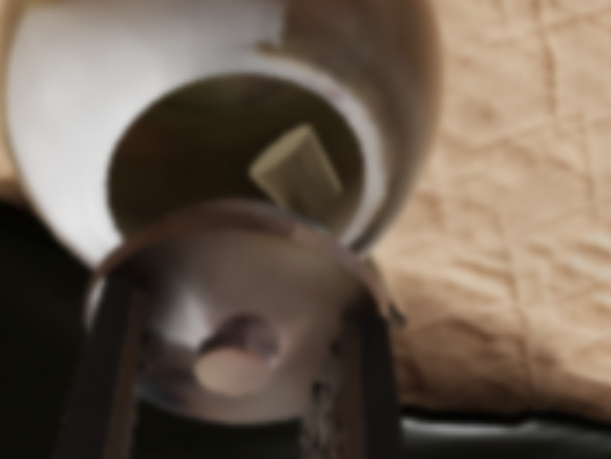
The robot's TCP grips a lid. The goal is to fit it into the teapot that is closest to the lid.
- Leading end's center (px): (238, 284)
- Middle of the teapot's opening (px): (236, 190)
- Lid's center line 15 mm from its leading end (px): (233, 359)
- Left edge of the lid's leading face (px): (128, 288)
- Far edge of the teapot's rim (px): (250, 287)
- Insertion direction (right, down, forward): [-0.09, -0.61, 0.79]
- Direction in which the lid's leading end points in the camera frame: [0.04, -0.67, 0.74]
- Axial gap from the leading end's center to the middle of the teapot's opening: 4.6 mm
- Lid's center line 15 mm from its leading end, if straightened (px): (247, 353)
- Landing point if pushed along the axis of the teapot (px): (235, 265)
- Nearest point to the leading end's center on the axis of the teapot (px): (239, 208)
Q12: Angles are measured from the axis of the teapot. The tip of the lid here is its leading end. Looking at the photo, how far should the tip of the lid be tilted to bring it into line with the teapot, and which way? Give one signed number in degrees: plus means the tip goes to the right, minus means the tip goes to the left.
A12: -8.3°
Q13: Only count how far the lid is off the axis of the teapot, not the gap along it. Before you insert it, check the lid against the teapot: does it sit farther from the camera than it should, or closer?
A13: Farther
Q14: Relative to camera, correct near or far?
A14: Near
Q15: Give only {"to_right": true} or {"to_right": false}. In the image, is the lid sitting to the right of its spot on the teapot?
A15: {"to_right": false}
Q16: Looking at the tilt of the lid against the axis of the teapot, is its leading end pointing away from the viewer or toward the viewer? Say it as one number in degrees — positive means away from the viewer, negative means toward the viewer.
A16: -4.1
